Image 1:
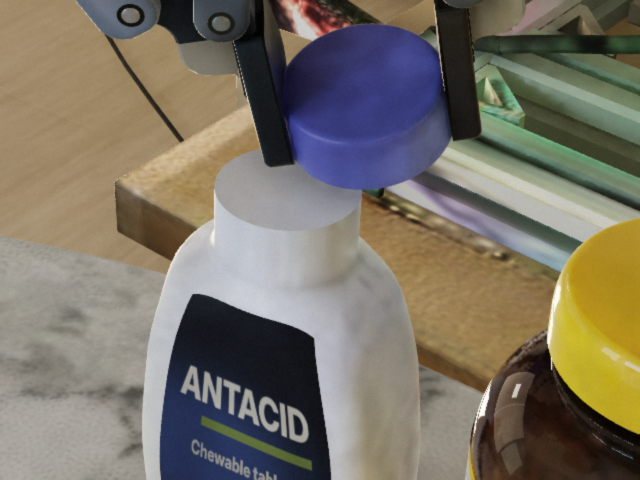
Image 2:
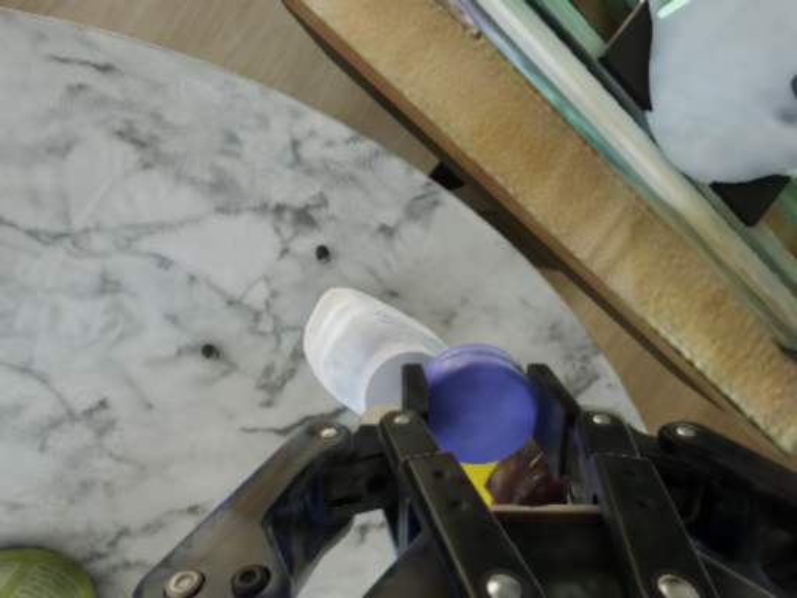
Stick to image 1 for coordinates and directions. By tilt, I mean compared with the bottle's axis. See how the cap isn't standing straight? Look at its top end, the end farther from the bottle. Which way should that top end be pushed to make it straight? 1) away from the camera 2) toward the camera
1
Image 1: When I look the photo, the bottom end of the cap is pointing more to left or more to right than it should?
right
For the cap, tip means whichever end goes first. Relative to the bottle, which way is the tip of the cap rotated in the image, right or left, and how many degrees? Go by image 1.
Right, 11 degrees
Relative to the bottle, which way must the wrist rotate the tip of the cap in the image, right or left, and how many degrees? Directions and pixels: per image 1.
Left, 11 degrees
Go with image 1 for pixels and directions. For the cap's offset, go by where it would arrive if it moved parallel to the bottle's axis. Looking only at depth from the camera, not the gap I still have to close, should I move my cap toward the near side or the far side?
Toward the near side.
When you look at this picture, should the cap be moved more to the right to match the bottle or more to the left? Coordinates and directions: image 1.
left
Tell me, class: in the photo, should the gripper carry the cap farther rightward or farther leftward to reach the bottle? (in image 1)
It should carry it farther leftward.
